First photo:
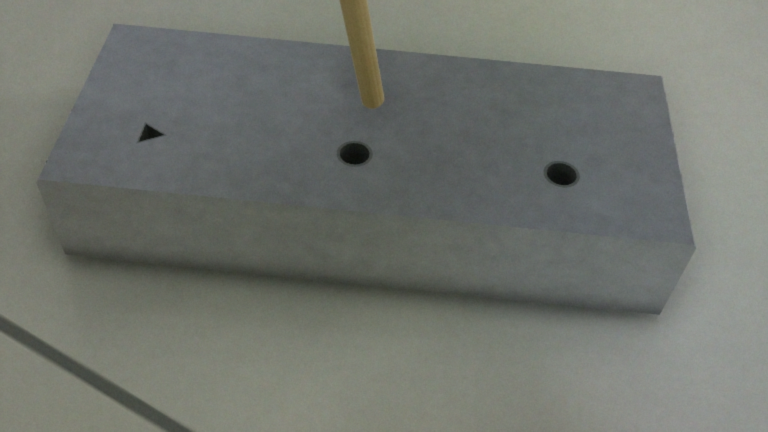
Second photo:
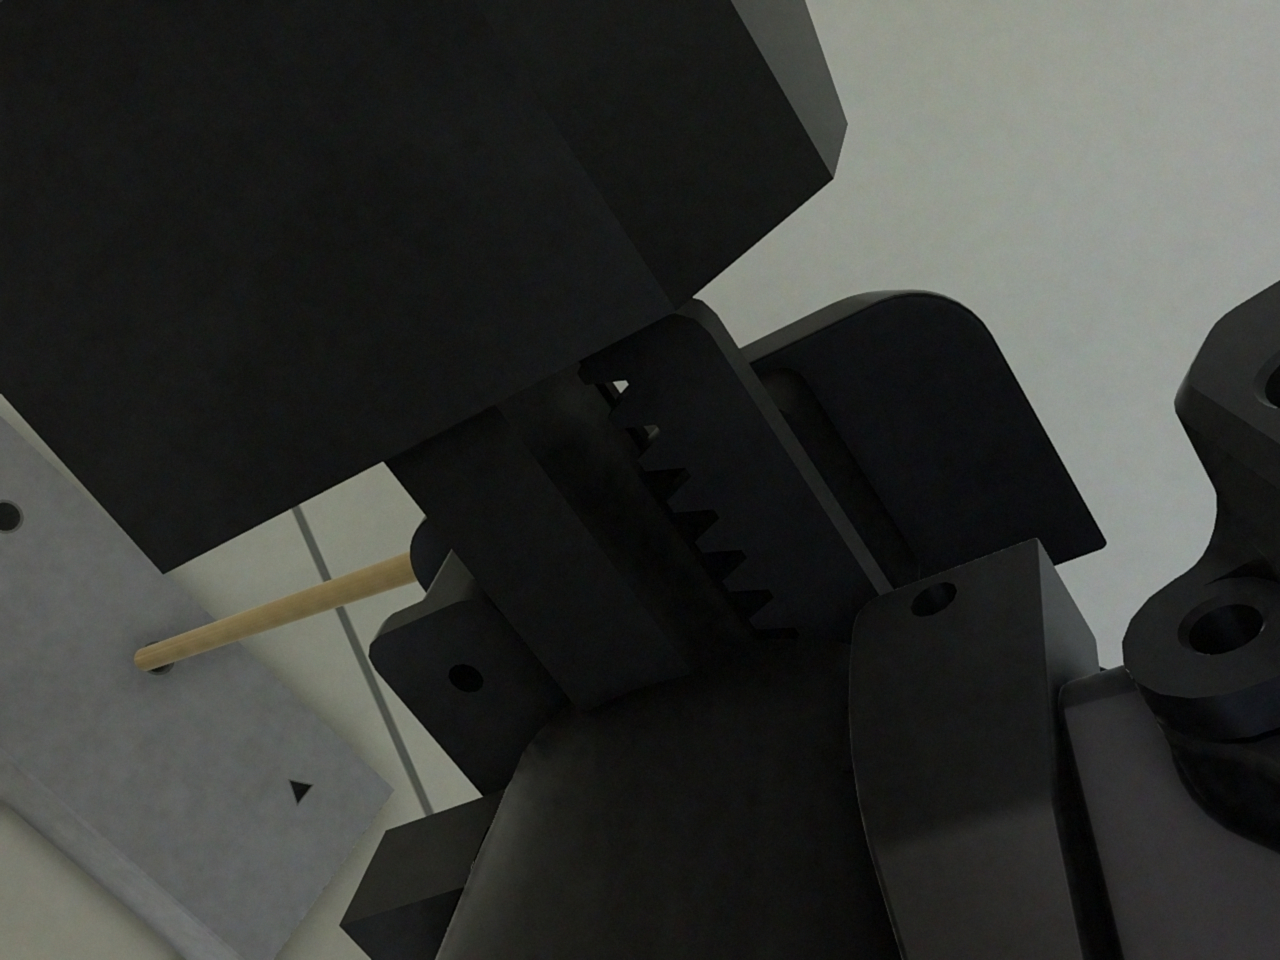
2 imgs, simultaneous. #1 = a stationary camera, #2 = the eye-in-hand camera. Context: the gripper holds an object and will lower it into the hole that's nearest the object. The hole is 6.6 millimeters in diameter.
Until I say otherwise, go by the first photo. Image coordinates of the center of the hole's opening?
(354, 153)
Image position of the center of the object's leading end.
(373, 101)
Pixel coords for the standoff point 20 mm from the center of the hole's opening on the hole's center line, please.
(356, 84)
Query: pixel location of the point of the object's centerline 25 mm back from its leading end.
(356, 14)
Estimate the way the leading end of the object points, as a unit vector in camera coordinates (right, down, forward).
[0.12, 0.56, 0.82]
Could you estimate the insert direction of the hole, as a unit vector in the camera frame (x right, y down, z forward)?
[-0.05, 0.64, 0.76]
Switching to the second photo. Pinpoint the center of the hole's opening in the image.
(157, 658)
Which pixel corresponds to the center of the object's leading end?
(142, 660)
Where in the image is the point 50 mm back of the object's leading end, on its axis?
(281, 612)
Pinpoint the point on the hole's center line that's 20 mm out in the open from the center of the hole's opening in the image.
(191, 637)
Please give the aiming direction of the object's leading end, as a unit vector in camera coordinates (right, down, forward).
[-0.77, 0.27, 0.58]
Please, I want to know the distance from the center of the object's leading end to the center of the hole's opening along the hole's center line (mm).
10 mm
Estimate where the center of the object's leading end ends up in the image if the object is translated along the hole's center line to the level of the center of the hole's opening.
(127, 669)
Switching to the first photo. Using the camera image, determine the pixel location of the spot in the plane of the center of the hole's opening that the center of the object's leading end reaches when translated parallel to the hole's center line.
(371, 133)
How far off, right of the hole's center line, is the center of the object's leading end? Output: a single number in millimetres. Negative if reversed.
4
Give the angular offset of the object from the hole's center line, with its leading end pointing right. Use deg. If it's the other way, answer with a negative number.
9.7
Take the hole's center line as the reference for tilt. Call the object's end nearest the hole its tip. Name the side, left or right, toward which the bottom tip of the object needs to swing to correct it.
left
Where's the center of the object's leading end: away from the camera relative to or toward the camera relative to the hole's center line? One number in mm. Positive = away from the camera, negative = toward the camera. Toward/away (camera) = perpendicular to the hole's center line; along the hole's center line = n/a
6
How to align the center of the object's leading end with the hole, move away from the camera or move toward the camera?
Toward
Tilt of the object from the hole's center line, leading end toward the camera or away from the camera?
Away
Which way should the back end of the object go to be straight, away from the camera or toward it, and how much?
Away from the camera, 5.9 degrees.
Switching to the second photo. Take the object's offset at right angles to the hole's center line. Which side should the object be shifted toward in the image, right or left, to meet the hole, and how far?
Right, 6 mm
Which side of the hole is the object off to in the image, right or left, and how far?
Left, 6 mm
